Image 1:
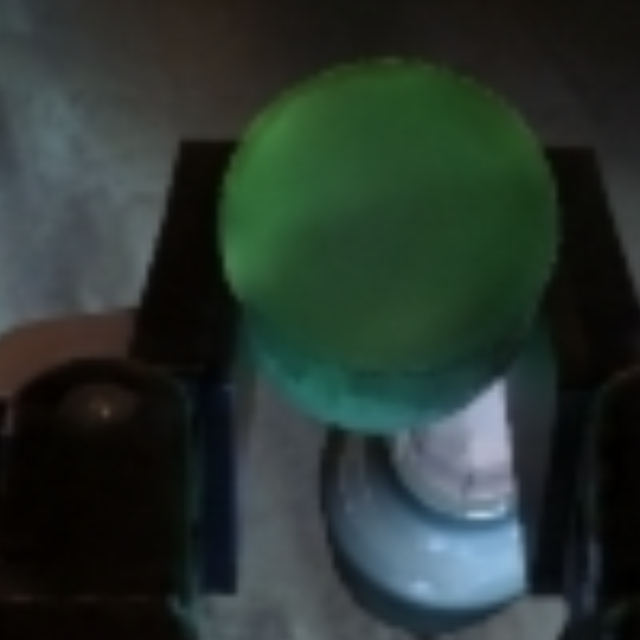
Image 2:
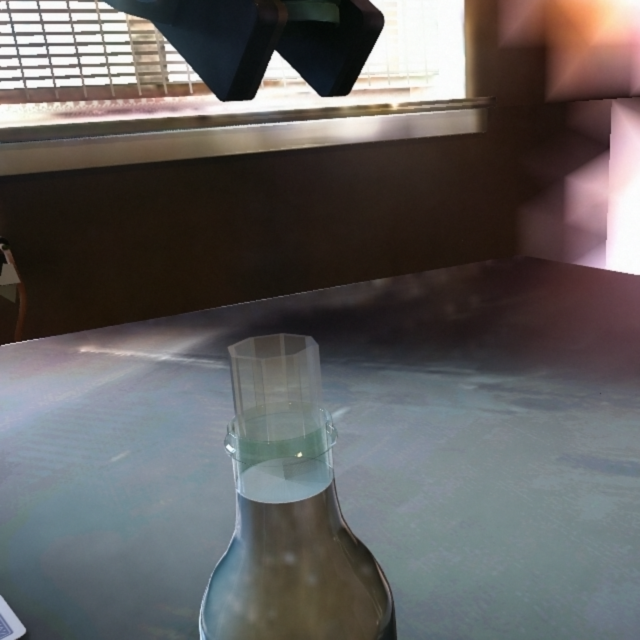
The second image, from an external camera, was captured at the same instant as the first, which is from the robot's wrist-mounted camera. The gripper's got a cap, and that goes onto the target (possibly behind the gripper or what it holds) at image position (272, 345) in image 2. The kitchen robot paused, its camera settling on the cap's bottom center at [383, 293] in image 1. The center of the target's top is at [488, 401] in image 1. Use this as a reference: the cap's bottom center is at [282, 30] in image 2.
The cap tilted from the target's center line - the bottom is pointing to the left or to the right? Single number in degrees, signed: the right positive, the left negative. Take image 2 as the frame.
0
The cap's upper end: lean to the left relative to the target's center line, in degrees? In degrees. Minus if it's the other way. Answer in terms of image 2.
0
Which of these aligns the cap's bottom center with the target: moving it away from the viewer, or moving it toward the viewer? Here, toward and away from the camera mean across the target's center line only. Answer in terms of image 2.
Toward
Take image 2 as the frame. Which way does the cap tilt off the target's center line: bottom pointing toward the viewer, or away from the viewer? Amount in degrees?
0 degrees
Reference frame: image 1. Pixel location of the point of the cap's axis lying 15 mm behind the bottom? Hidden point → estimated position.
[387, 241]
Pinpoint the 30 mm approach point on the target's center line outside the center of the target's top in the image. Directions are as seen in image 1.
[510, 348]
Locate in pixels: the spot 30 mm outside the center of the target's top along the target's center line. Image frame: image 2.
[259, 209]
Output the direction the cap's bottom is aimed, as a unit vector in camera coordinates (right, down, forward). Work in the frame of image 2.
[0.08, 0.96, 0.26]
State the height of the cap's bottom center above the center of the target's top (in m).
0.067
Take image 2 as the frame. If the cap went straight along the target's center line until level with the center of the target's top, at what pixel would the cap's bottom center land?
[306, 327]
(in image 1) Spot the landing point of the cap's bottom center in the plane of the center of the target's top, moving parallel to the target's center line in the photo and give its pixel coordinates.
[374, 431]
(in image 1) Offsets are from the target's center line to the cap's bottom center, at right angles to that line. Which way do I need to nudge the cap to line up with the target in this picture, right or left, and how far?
Right, 15 mm
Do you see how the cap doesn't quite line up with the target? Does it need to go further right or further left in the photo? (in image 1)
It needs to go further right.
